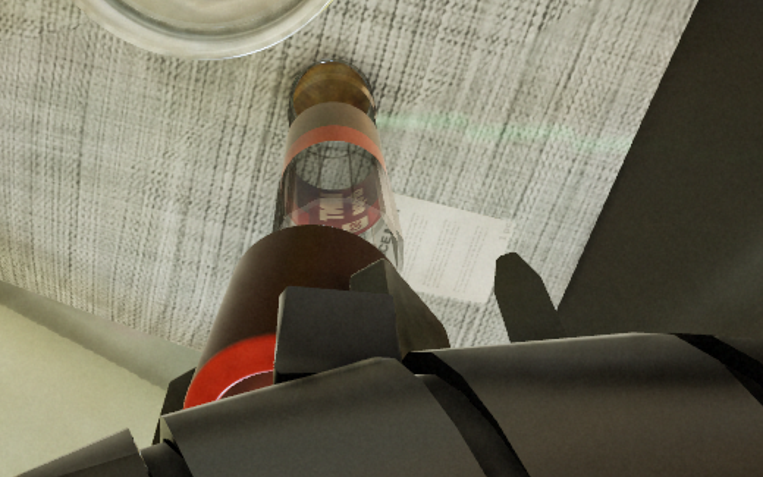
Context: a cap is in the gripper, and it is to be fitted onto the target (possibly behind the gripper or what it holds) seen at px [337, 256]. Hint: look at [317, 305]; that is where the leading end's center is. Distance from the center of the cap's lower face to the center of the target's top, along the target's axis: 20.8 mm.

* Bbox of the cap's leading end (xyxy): [229, 223, 408, 381]
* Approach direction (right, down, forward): [0.02, -0.36, 0.93]
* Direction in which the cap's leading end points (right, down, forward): [0.12, -0.30, 0.95]

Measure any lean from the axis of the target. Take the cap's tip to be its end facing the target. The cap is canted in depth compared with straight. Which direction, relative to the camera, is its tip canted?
Away from the camera

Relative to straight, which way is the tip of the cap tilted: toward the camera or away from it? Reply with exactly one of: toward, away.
away

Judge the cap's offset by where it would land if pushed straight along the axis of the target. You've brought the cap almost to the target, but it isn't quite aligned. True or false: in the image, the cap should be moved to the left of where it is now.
False

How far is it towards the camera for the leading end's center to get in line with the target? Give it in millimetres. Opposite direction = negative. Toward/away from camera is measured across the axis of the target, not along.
-1.0

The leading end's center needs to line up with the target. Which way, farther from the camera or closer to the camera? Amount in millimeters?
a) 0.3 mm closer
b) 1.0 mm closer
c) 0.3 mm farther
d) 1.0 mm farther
d
